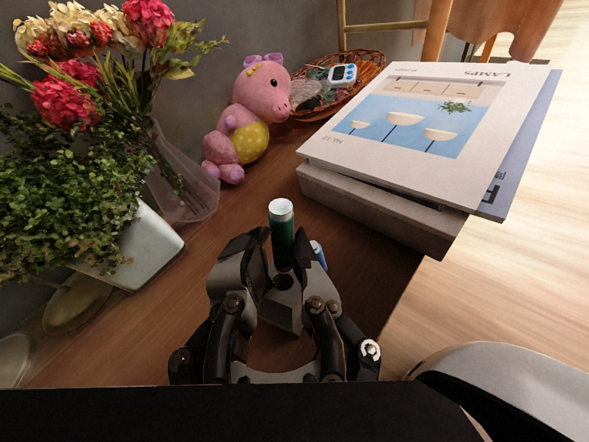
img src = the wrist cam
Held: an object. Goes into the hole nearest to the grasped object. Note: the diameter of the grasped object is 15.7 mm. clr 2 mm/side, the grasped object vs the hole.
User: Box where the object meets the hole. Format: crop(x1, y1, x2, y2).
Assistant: crop(220, 210, 340, 330)
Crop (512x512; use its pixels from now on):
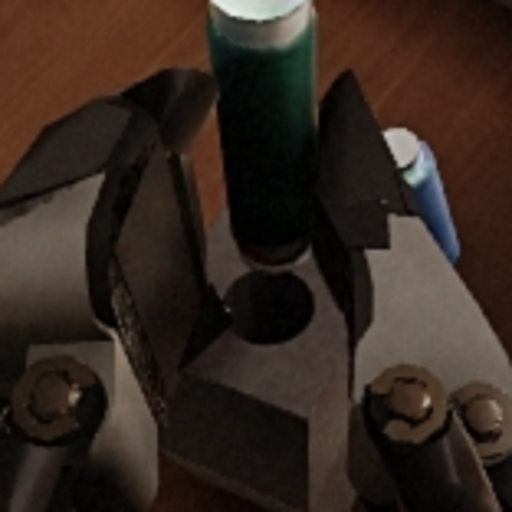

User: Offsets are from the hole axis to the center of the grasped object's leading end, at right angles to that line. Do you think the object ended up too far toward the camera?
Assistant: Yes
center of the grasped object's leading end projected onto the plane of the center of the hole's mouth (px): (278, 326)
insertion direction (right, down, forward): [0.00, 0.78, 0.63]
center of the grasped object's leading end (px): (274, 242)
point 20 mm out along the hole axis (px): (264, 243)
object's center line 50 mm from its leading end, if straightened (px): (264, 33)

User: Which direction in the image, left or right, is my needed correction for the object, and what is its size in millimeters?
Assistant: Left, 2.0 mm
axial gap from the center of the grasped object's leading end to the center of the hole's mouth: 27.0 mm

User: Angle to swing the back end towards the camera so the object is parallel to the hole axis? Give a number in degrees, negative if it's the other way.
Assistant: -8

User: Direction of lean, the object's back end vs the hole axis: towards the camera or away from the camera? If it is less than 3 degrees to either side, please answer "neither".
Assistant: towards
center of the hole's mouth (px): (268, 305)
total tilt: 8 degrees
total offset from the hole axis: 5.8 mm
